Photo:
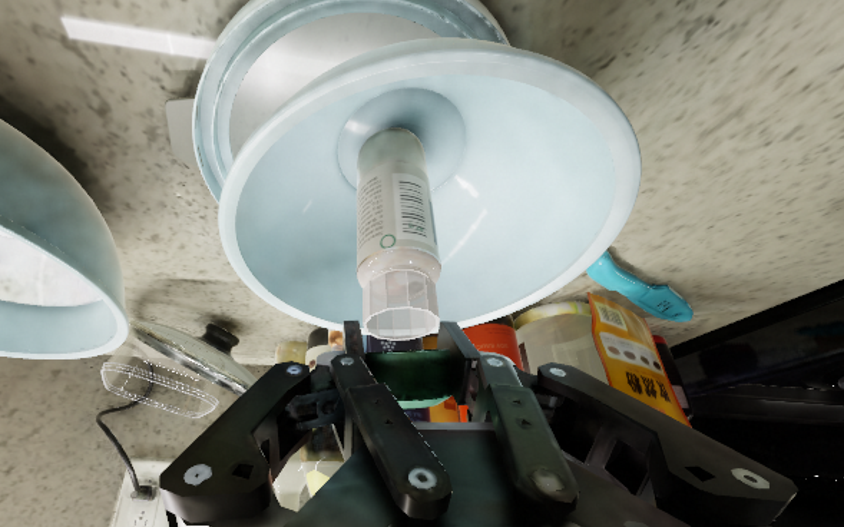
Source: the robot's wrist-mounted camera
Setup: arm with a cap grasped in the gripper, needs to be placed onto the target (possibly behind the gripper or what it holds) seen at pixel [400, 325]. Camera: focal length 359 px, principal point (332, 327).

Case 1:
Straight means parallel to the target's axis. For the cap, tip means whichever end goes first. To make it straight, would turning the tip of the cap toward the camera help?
No
